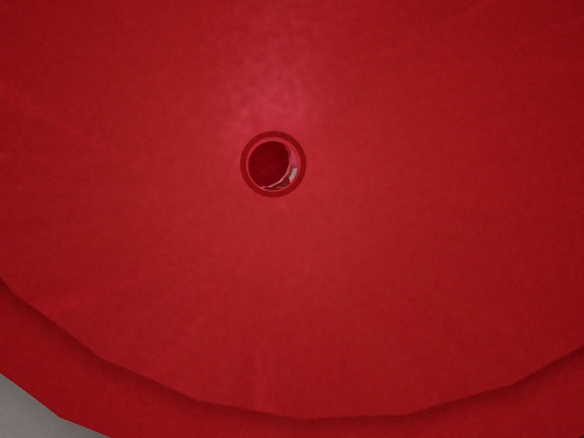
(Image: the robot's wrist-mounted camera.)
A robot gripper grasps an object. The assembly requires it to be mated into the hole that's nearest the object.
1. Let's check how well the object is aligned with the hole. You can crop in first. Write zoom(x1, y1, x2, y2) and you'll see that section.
zoom(230, 110, 360, 240)
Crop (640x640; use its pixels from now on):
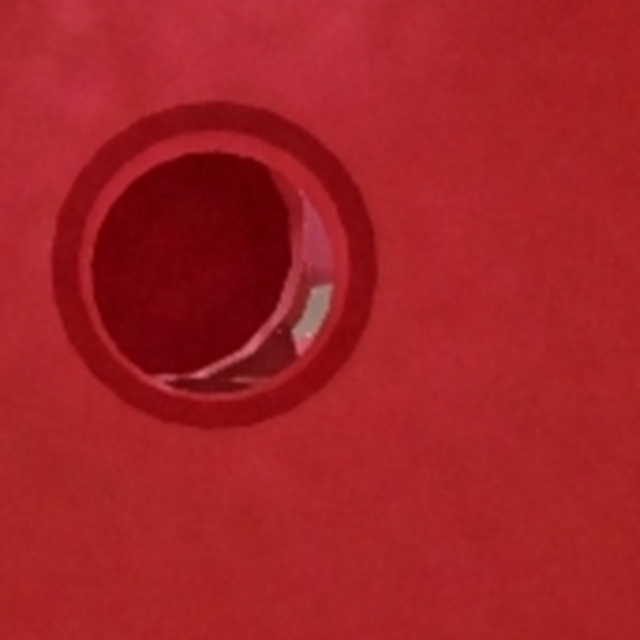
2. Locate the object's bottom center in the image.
[212, 273]
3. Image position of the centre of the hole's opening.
[164, 238]
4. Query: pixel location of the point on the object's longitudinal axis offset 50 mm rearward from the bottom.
[217, 257]
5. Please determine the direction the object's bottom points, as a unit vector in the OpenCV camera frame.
[-0.04, -0.07, 1.00]
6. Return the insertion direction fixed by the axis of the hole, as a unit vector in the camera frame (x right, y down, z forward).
[-0.06, -0.07, 1.00]
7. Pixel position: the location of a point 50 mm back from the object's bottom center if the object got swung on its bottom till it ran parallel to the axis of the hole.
[234, 260]
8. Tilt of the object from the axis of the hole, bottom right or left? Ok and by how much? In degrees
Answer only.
right, 1°
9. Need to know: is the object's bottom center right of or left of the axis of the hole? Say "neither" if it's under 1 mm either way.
right
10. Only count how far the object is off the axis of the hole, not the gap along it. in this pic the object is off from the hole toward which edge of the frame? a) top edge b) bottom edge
b
